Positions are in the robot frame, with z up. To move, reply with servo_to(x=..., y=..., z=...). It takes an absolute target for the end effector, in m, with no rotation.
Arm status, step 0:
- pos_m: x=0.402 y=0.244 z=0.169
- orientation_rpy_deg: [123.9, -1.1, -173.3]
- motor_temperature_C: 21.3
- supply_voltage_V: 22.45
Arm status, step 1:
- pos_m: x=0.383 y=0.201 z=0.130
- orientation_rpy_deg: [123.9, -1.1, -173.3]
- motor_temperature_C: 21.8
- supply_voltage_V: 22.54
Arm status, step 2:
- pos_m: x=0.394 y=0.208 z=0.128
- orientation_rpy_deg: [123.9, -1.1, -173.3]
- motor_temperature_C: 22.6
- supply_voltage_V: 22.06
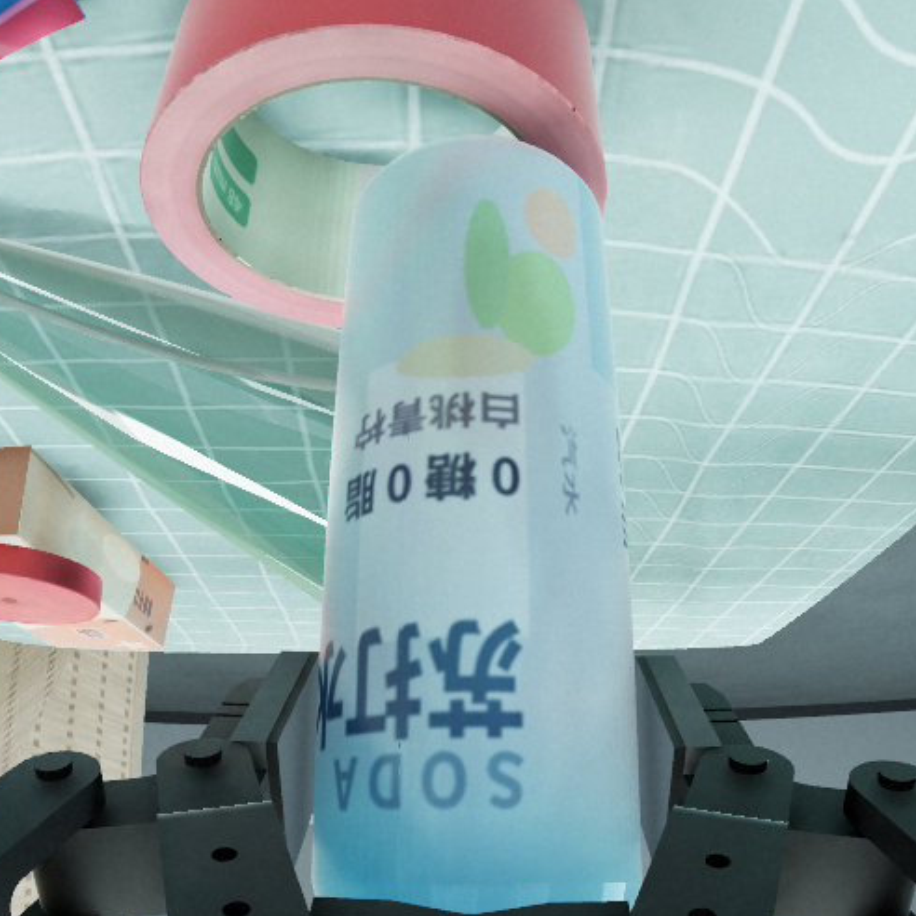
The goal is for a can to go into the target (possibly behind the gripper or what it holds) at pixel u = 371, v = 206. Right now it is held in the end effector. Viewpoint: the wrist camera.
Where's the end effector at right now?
x=0.394 y=0.208 z=0.128
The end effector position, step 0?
x=0.402 y=0.244 z=0.169
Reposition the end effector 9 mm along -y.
servo_to(x=0.394, y=0.199, z=0.128)
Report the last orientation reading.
[123.9, -1.1, -173.3]
